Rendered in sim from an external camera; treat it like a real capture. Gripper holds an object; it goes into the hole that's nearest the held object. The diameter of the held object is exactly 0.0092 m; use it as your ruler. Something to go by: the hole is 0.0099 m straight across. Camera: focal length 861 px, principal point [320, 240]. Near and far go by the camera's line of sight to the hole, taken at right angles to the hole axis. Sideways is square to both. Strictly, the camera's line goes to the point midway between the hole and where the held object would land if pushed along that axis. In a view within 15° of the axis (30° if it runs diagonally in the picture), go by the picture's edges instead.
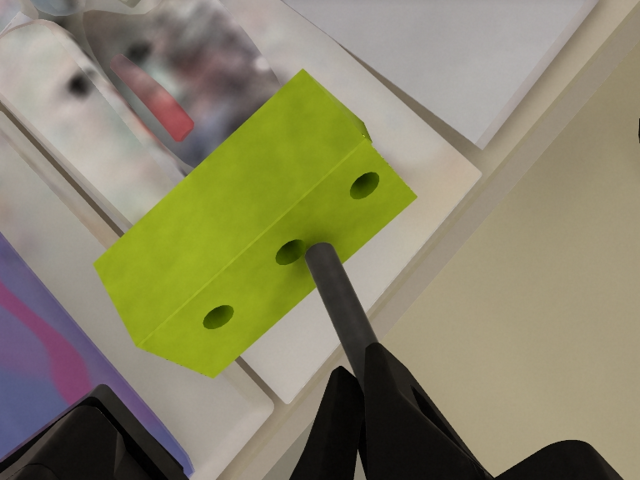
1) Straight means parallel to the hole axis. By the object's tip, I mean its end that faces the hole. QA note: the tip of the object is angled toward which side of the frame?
Right

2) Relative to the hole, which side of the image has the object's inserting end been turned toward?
Right

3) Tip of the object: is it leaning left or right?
Right.

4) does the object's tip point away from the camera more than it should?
yes

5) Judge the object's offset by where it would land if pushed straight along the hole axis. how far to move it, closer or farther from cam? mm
closer, 4.1 mm

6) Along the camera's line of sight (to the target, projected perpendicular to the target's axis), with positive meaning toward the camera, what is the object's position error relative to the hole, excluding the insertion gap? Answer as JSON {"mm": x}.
{"mm": -4.1}

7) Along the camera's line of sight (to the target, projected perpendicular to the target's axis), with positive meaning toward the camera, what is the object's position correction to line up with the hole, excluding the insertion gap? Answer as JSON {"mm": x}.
{"mm": 4.1}

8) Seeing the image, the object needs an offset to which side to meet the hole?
The left

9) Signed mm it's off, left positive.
-6.5 mm
